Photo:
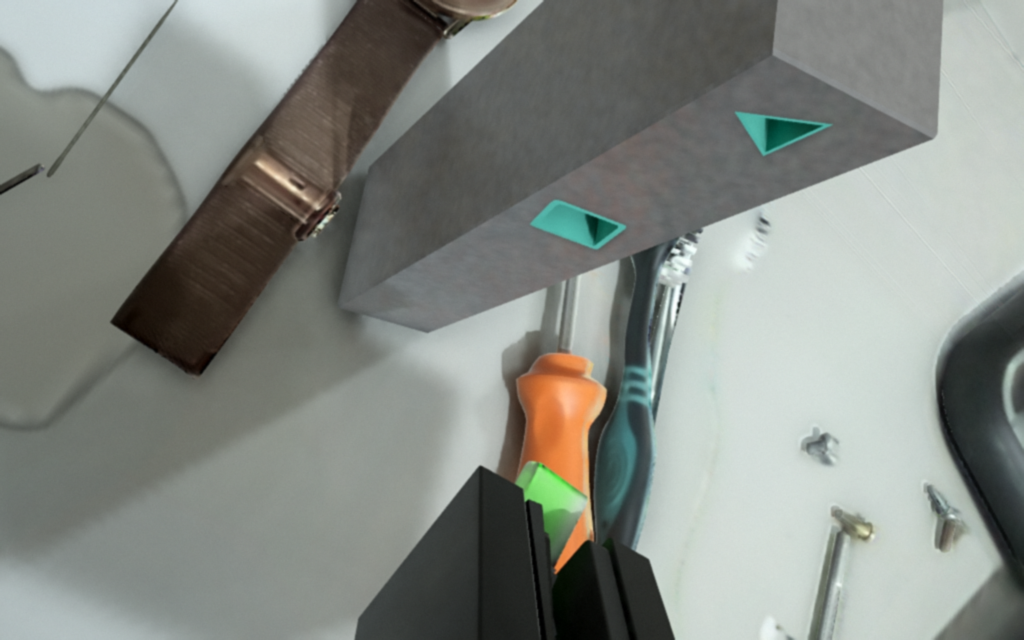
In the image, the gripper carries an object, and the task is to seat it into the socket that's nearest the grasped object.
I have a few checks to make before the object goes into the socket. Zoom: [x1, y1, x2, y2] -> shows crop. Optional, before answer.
[250, 120, 760, 630]
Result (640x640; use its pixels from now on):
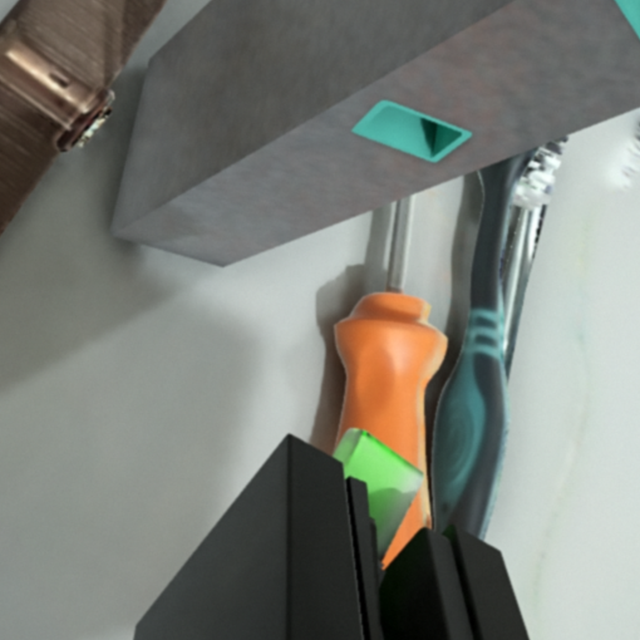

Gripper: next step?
Swing the object's back end 18.9° to the right, pivoting on its leading end. Move the object 2.8 mm to the left and 0.6 mm nearer to the camera. Then guide it straight in.

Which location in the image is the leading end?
(387, 446)

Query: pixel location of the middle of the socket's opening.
(411, 132)

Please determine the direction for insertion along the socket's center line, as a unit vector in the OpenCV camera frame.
[0.17, -0.95, 0.26]

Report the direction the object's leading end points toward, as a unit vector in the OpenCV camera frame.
[0.48, -0.84, 0.26]

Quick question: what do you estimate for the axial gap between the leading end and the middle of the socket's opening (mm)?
36.1 mm

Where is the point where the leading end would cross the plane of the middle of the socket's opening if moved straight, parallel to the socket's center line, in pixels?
(434, 138)
